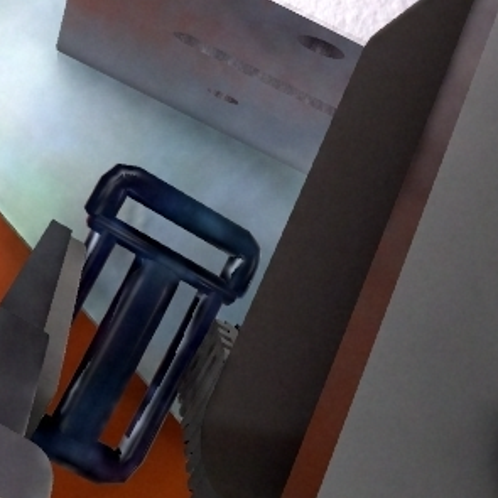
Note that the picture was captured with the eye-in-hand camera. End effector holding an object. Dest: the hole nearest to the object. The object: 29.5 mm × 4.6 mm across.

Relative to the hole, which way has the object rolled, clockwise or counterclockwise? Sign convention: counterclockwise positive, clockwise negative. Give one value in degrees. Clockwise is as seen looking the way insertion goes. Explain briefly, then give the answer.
Across its leading end, its midline runs from (121, 156) to (263, 240)
Matched to the hole, that would run from (118, 156) to (269, 242)
So it's rolled about 11° clockwise
Final answer: -11
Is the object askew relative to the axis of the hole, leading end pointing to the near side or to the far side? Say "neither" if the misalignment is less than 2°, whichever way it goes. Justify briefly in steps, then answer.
If it were straight, the object would be seen about 85° from end-on
It's seen about 85° from end-on
Its rear end leans 85 - 85 = 0°
Final answer: neither
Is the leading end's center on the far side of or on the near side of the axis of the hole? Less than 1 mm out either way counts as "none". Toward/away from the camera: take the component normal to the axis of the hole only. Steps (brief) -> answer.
Leading end at (193, 198), hole at (262, 76)
Gap along the axis ≈ 22.0 mm
Pushed straight in, it lands at (250, 74)
Its miss has a component of 3.3 px to the far side
Scale that way ≈ 1.42 px/mm
Offset = 3.3 / 1.42 = 2.3 mm
Final answer: Far side
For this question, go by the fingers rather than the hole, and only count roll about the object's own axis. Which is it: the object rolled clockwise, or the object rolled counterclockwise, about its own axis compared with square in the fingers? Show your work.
Across its leading end, its midline runs from (121, 156) to (263, 240)
Square in the fingers, that would run from (117, 156) to (269, 242)
So it's rolled about 12° clockwise
Final answer: Clockwise
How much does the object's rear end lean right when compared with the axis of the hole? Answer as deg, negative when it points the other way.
-3
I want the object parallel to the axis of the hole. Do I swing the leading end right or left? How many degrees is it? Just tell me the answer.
Left, 3°
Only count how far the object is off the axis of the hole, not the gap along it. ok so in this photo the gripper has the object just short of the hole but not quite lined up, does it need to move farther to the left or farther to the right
farther to the right
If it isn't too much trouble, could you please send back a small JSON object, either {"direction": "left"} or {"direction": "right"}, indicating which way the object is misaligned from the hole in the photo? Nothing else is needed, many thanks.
{"direction": "left"}
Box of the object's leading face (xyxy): [122, 156, 263, 239]
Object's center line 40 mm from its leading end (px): (68, 438)
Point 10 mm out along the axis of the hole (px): (236, 133)
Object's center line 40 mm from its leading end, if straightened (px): (80, 445)
